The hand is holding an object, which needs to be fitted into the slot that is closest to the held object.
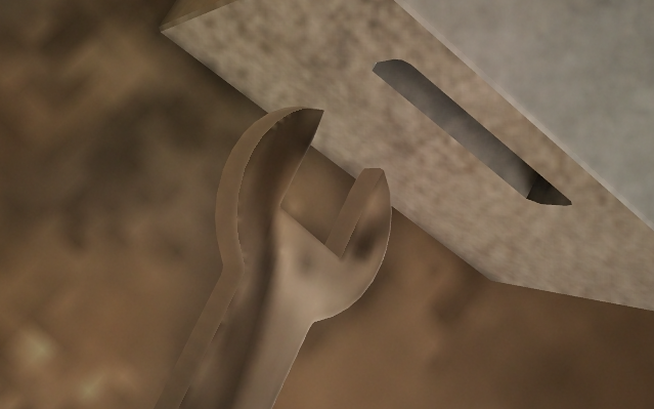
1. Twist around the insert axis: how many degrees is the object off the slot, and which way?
13°, clockwise
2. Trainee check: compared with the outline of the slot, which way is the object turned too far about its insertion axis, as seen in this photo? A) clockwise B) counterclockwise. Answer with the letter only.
A
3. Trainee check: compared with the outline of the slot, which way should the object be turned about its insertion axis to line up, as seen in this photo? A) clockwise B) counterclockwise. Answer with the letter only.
B
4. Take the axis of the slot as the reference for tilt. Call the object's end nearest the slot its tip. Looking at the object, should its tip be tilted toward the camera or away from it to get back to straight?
toward
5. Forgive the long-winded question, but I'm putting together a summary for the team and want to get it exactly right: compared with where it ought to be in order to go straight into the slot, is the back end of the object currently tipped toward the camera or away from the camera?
Toward
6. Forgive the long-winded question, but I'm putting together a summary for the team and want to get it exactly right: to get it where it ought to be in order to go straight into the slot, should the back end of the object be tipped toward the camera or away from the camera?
Away
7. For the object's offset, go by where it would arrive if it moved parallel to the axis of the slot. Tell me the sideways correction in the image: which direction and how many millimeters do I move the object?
Right, 15.4 mm
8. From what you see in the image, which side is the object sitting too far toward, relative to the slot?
The left
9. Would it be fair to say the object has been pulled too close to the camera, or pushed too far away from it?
pushed
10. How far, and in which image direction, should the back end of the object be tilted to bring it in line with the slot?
5° to the left
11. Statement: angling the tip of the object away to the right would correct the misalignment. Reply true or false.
true
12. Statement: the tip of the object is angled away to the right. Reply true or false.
false
